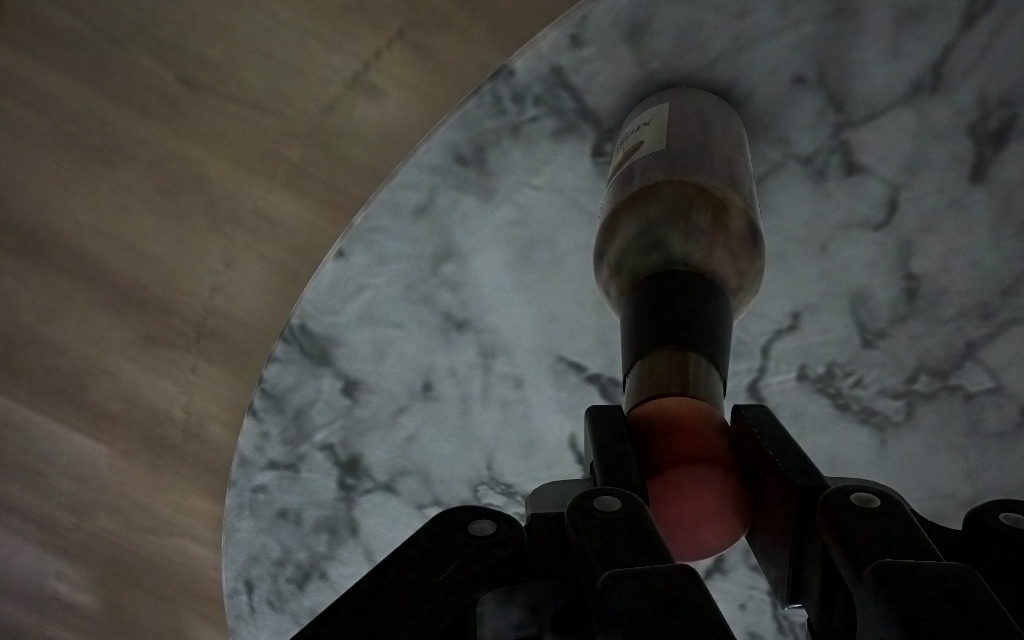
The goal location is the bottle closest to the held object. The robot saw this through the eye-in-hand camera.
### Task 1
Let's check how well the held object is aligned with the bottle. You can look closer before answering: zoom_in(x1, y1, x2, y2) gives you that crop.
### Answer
zoom_in(580, 350, 760, 530)
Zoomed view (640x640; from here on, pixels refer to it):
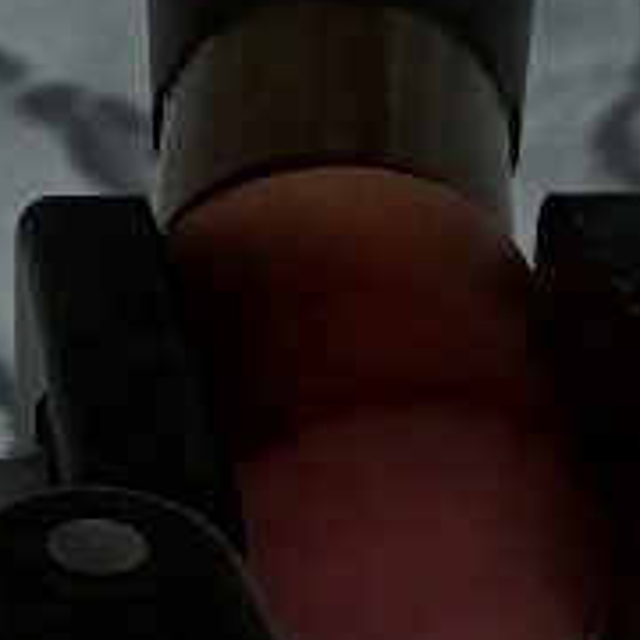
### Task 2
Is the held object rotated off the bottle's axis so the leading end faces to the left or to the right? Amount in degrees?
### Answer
10° left
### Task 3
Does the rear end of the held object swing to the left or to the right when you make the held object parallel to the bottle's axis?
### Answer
left
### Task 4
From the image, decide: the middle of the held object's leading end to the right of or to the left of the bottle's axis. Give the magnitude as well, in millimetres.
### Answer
0.4 mm left
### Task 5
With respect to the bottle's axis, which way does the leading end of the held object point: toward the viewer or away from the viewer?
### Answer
away
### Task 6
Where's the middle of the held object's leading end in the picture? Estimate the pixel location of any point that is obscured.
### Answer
[321, 350]
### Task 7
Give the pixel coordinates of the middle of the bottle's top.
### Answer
[328, 304]
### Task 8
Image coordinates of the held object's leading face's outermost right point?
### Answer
[545, 339]
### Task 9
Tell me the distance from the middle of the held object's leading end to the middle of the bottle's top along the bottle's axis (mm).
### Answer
4.3
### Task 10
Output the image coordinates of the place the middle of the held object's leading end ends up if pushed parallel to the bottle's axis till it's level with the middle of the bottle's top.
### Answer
[322, 302]
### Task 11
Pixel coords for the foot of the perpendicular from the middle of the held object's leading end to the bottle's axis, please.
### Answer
[327, 352]
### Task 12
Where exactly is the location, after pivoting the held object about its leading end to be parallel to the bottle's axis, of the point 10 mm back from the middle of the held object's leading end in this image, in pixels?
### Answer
[317, 469]
